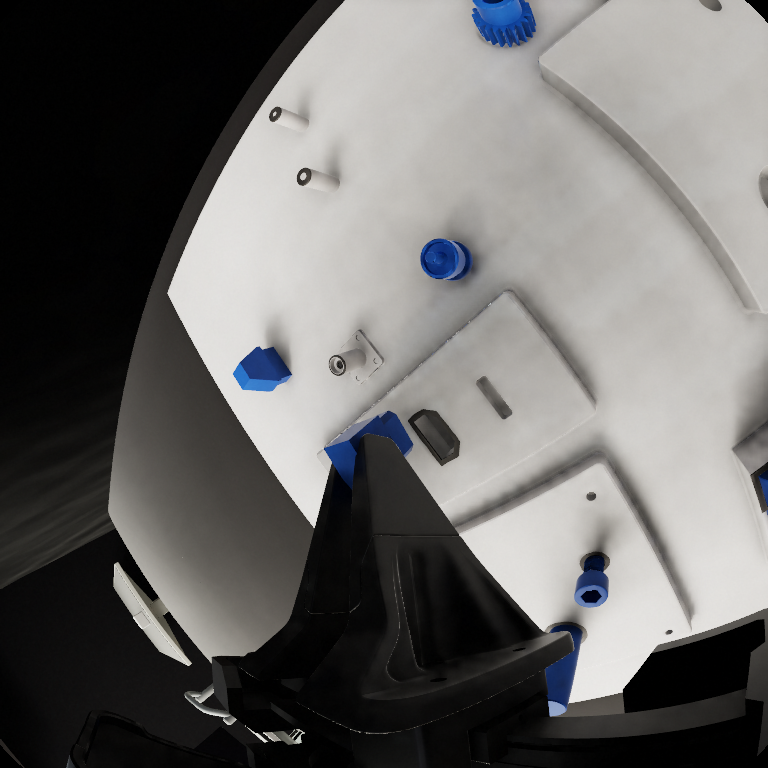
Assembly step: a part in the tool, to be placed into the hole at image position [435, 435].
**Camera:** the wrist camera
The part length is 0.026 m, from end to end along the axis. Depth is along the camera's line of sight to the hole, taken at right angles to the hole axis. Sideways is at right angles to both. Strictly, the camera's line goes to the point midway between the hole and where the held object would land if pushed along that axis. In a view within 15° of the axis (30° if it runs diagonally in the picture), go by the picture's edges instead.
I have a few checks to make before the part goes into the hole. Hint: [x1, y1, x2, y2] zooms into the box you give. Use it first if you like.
[340, 310, 500, 470]
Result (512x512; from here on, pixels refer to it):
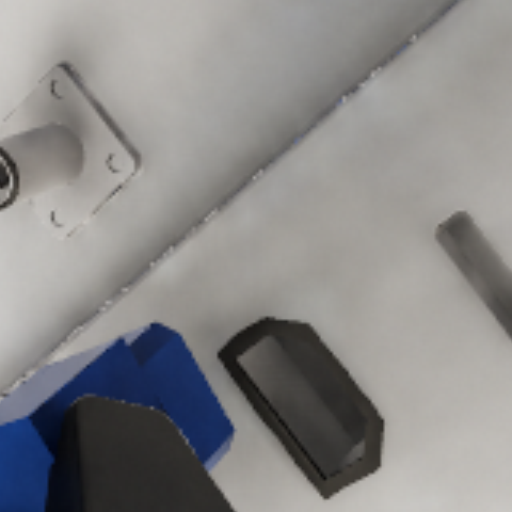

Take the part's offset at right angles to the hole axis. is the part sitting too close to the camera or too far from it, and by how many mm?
too far from the camera, 1.9 mm

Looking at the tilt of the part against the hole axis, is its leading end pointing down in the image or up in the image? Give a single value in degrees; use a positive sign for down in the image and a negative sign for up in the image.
-4

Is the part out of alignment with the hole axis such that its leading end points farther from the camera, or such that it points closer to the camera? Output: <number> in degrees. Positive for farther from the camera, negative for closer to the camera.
-8

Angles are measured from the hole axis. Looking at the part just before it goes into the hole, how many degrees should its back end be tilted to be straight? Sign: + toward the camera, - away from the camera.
+8°

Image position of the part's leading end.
(180, 390)

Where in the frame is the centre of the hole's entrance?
(305, 401)

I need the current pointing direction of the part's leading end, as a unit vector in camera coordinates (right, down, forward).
[0.52, -0.39, 0.76]

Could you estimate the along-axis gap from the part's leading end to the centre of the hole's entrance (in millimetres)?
15.0

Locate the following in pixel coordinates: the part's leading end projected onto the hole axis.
(253, 453)

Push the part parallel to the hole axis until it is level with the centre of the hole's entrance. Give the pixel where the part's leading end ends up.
(238, 345)
